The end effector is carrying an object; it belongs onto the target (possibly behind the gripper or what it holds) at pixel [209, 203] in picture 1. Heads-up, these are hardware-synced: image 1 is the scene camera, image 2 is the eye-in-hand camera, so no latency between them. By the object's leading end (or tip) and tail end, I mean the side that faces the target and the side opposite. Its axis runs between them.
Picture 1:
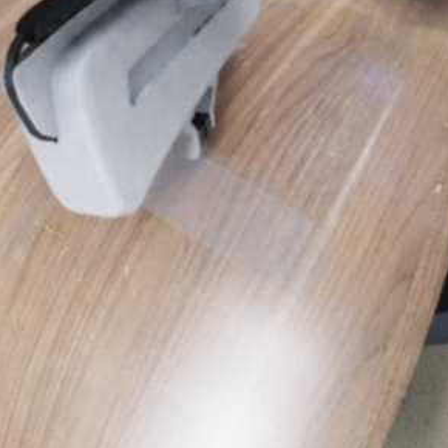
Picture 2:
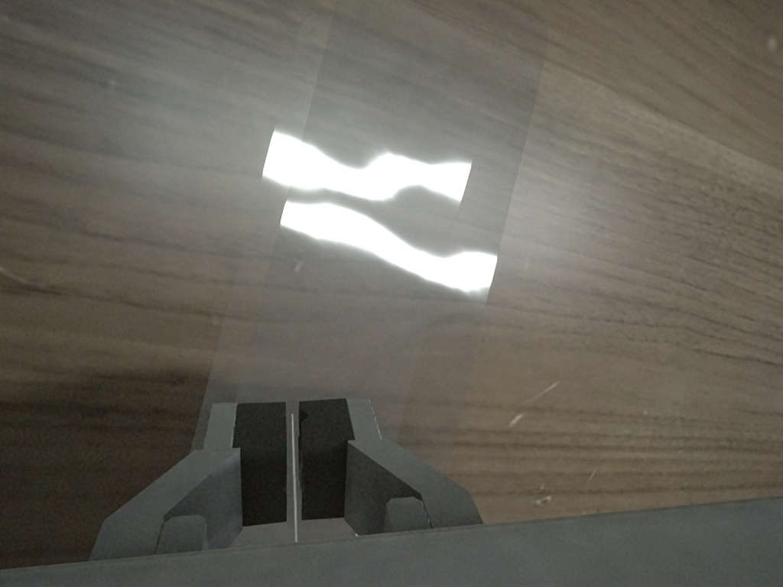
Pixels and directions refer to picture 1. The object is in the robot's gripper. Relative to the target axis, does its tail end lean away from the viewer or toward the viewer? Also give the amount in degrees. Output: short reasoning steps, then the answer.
If it were straight, the object would be seen about 24° from end-on
It's seen about 23° from end-on
Its tail end leans 24 - 23 = 1° toward the viewer, so its leading end points away from the viewer
Answer: 1° toward
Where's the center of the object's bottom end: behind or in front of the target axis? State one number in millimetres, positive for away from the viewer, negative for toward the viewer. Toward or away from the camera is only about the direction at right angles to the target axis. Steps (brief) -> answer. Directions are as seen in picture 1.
Picture 1: leading end at (230, 207), target at (209, 203)
Picture 2: leading end at (394, 254), target at (342, 308)
Let g be the gap along the axis, d the offset away from picture 1's camera, and s the offset to the right in picture 1
s ≈ 14.8 mm
In picture 1 it looks -2.4 mm out along the axis: 0.41 g + 0.91 d - 0.06 s = -2.4
In picture 2 it looks 5.3 mm out along the axis: 0.34 g - 0.69 d - 0.64 s = 5.3
Solving: g = 20.9 mm, d = -11.1 mm
Answer: -11.1
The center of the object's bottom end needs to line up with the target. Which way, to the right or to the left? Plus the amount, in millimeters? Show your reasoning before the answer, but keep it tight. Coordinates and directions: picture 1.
Leading end at (230, 207), target at (209, 203)
Gap along the axis ≈ 21.1 mm
Pushed straight on, it lands at (228, 218)
Its miss has a component of 20.1 px to the right
Scale that way ≈ 1.36 px/mm
Offset = 20.1 / 1.36 = 14.8 mm
Answer: 14.8 mm left
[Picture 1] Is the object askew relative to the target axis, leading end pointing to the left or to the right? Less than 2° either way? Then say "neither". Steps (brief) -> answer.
Leading end at (230, 207)
30 mm back along its center line: (236, 188)
If it were straight, that would be at (232, 187)
The difference has a component of 3.6 px to the right
At about 1.66 px/mm, that's 3.6 / 1.66 = 2.2 mm
Its tail end leans asin(2.2 / 30) = 4° that way, so its leading end points to the left
Answer: left
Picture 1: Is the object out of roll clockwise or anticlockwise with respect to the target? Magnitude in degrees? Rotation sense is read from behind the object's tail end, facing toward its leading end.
1° clockwise
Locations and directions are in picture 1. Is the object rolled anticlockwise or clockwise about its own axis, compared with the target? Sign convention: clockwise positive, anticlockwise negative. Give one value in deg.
1
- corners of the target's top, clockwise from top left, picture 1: (154, 128), (317, 222), (277, 293), (104, 189)
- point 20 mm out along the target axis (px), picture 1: (209, 191)
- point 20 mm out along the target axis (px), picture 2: (365, 320)
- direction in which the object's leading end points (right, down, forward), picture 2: [-0.39, -0.05, 0.92]
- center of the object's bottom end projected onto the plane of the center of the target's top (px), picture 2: (365, 249)
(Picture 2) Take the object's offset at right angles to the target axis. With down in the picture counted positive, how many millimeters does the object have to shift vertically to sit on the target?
18.5 mm
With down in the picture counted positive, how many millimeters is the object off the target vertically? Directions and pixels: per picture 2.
-18.5 mm
